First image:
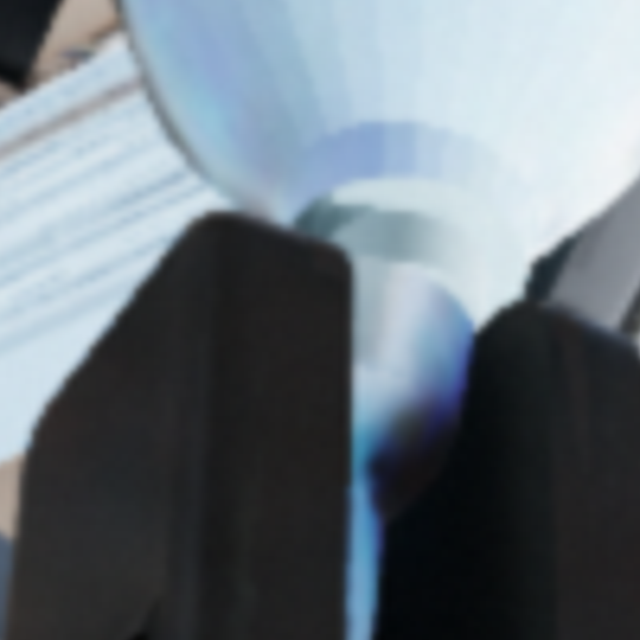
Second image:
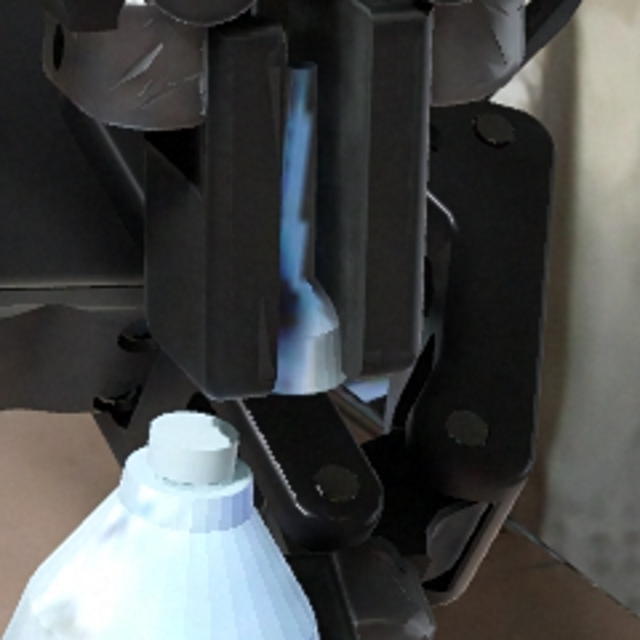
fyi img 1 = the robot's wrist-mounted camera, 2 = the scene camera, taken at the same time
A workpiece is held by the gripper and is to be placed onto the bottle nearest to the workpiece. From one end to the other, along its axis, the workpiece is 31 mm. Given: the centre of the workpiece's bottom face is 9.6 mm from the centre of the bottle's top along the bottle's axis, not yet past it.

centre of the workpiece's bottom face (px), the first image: (339, 346)
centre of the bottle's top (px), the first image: (399, 325)
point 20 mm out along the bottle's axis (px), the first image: (378, 634)
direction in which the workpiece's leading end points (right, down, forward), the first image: [0.09, -0.76, 0.64]
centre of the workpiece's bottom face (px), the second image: (284, 368)
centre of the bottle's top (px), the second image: (194, 431)
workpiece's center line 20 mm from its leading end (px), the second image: (298, 178)
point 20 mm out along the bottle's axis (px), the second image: (218, 249)
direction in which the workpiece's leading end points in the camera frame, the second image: [-0.08, 0.92, 0.38]
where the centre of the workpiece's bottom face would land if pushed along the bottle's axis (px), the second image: (272, 454)
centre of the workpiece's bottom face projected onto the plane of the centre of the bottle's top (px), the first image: (350, 205)
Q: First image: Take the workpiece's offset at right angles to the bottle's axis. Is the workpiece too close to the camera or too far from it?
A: Too close
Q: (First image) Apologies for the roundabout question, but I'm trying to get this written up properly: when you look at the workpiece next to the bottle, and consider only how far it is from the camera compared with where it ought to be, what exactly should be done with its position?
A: Move it farther from the camera
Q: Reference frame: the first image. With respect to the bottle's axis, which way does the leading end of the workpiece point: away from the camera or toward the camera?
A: toward
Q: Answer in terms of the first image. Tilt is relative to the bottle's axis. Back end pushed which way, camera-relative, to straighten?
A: Toward the camera.
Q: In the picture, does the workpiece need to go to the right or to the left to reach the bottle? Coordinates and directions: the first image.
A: It needs to go to the right.
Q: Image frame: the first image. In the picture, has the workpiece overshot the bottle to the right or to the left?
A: It has overshot to the left.
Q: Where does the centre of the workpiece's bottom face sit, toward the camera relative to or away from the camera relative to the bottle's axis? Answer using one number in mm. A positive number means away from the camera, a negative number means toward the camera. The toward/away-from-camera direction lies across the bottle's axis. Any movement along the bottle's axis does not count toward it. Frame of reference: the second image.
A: -3.2
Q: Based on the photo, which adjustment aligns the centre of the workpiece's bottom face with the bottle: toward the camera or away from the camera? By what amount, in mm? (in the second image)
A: 3.2 mm away
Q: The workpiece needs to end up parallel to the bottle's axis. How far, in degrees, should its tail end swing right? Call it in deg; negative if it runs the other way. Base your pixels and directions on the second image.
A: 4
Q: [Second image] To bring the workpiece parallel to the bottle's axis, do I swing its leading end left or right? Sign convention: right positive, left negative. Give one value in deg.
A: -4
